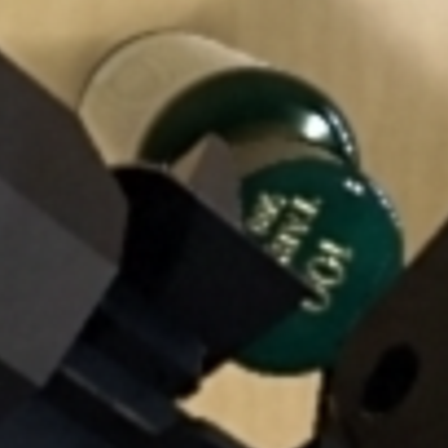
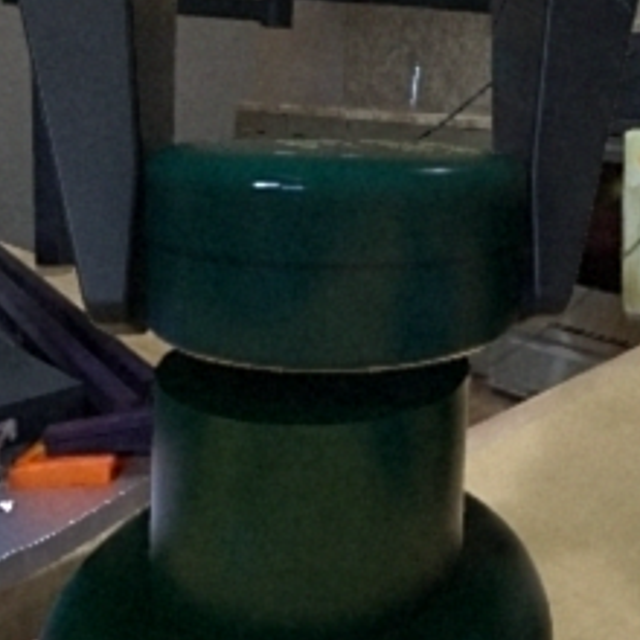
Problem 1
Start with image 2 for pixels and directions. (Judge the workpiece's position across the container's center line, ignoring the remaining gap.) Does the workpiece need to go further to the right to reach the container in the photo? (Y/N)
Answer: N

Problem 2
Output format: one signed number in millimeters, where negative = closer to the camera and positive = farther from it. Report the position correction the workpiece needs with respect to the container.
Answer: -6.1

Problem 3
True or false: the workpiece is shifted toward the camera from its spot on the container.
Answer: False

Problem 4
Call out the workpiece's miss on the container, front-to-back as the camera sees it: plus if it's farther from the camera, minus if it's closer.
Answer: +6.1 mm
